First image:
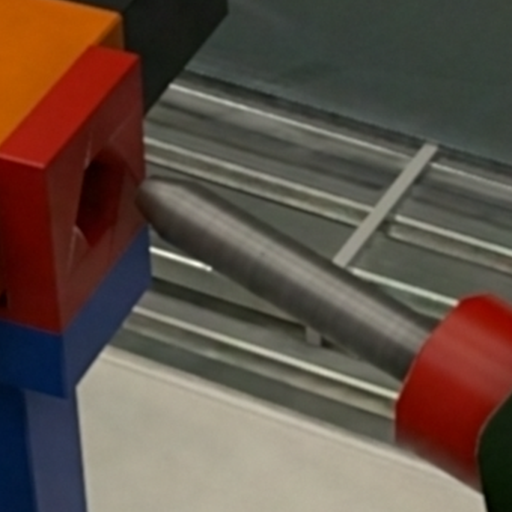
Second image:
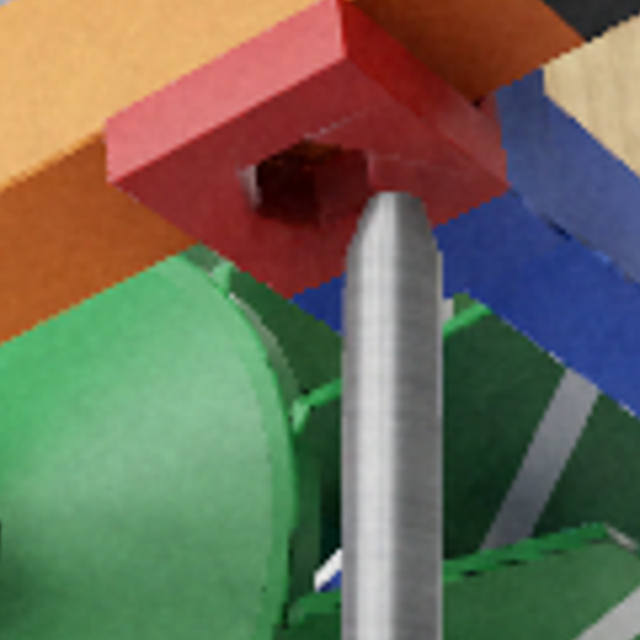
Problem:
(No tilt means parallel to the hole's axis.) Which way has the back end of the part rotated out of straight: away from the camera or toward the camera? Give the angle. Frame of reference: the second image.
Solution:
Away from the camera, 14°
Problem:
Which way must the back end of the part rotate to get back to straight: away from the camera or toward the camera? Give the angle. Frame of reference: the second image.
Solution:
Toward the camera, 14°
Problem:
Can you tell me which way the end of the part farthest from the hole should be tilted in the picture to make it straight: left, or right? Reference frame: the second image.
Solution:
Right
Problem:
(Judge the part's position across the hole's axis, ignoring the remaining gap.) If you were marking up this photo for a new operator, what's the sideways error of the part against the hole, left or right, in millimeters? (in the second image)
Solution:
Right, 4.9 mm
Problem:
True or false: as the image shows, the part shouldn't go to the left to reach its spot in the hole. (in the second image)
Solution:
False
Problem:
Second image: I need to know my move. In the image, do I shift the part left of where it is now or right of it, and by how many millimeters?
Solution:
Left of it, 4.9 mm
